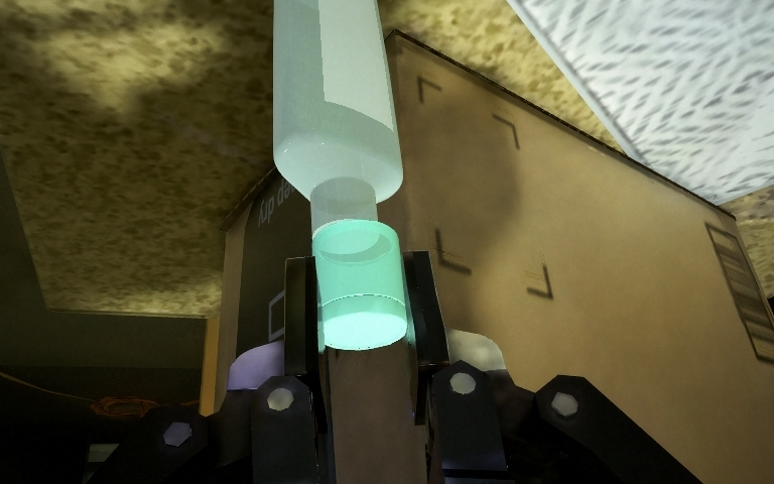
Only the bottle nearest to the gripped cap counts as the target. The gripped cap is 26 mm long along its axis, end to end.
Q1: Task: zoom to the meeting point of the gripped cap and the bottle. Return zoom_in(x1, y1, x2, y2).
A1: zoom_in(250, 200, 410, 360)
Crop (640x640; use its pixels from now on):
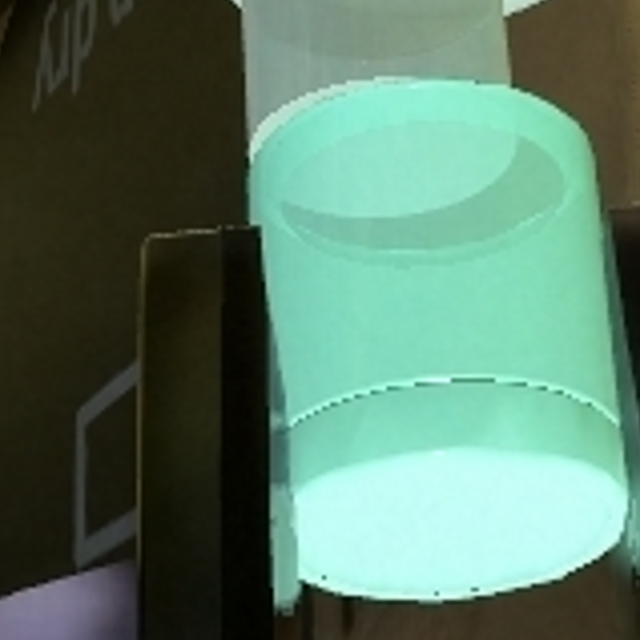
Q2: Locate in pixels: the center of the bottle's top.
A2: (383, 150)
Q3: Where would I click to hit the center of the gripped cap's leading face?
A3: (421, 170)
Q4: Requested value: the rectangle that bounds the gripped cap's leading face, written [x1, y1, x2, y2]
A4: [248, 76, 591, 254]
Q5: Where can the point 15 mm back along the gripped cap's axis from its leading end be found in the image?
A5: (436, 376)
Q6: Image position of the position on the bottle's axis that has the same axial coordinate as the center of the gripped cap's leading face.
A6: (385, 170)
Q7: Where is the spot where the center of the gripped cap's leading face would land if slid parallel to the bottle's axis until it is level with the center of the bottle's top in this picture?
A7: (419, 151)
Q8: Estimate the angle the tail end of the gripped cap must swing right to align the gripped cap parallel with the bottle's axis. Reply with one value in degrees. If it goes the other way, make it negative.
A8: 0
